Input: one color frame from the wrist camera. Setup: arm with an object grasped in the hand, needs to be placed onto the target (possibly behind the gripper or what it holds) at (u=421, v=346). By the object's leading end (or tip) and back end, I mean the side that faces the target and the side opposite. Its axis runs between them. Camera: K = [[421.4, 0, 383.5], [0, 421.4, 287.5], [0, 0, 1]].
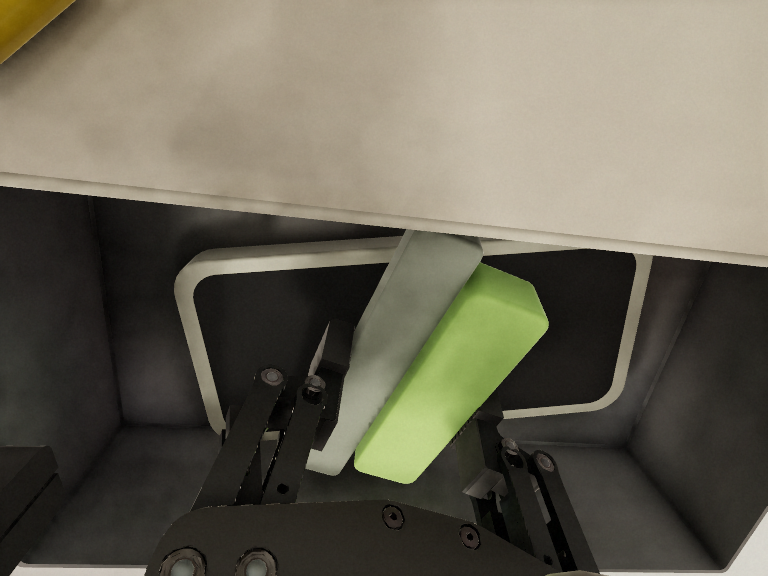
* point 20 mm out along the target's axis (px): (431, 379)
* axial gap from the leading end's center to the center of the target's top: 20.8 mm
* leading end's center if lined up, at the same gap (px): (431, 380)
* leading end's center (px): (403, 367)
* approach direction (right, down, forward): [-0.07, -0.40, 0.91]
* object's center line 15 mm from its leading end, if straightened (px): (410, 398)

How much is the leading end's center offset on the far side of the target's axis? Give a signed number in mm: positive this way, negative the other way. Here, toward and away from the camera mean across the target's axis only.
-7.3

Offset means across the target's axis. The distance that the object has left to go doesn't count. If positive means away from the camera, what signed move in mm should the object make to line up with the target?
+7.3 mm
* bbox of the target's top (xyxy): [163, 228, 662, 447]
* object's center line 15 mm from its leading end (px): (403, 407)

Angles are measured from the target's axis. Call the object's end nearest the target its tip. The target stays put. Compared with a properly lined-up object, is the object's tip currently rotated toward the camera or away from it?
The tip is rotated 10.0° toward the camera.

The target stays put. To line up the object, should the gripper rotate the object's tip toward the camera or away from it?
Rotate the tip 10.0° away from the camera.

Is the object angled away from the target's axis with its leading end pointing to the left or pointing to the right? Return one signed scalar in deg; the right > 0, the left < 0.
9.3
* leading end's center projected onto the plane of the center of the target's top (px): (396, 334)
